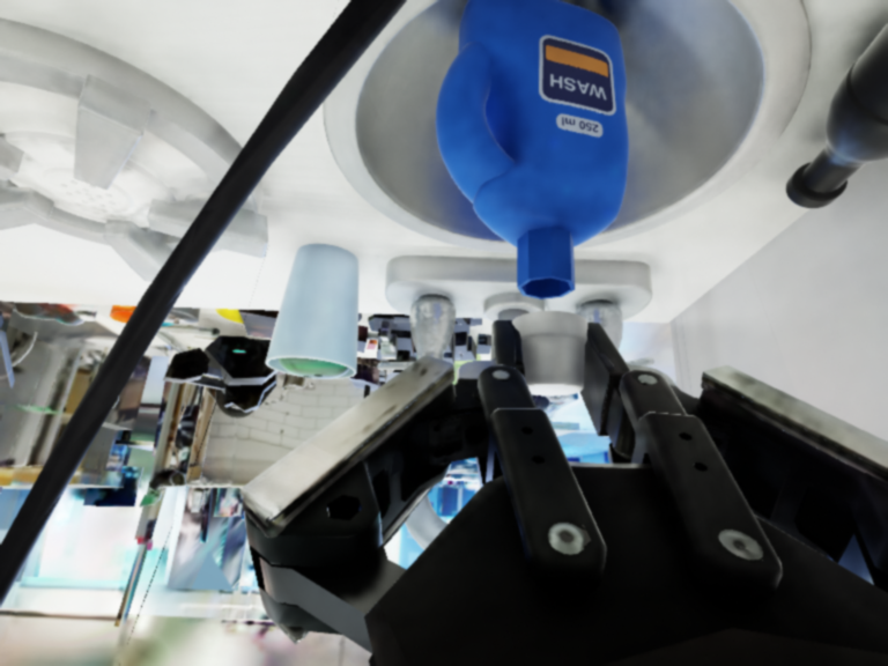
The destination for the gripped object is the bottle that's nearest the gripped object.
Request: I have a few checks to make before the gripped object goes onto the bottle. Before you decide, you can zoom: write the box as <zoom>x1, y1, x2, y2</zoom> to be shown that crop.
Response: <zoom>450, 190, 650, 390</zoom>
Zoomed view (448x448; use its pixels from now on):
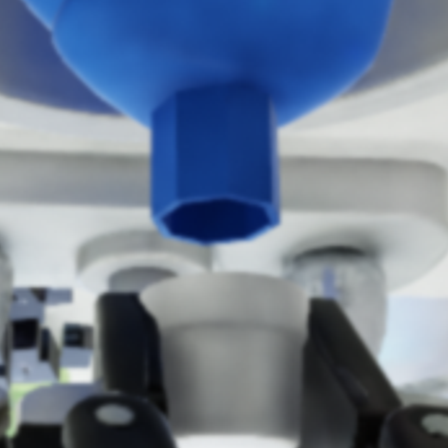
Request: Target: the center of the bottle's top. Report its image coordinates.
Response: [215, 221]
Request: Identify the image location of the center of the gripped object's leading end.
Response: [221, 299]
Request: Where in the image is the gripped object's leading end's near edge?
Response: [220, 270]
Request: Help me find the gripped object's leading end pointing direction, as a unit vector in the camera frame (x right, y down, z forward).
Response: [0.05, -0.95, 0.31]
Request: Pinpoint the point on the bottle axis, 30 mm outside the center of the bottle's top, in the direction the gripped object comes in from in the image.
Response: [219, 407]
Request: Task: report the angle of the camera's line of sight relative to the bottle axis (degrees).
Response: 66
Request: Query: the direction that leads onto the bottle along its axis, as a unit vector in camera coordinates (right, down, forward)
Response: [0.05, -0.95, 0.32]
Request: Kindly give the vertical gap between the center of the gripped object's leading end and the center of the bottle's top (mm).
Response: 14
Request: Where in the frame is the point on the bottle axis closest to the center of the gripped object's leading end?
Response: [217, 303]
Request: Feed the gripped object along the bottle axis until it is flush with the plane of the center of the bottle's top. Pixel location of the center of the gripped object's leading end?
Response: [219, 217]
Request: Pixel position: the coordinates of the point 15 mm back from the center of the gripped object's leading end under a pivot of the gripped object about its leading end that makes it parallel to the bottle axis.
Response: [223, 395]
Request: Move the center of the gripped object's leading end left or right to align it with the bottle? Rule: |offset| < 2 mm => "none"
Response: none
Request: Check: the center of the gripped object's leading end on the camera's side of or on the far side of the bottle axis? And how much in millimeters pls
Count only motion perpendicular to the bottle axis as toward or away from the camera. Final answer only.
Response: 2 mm to the camera's side
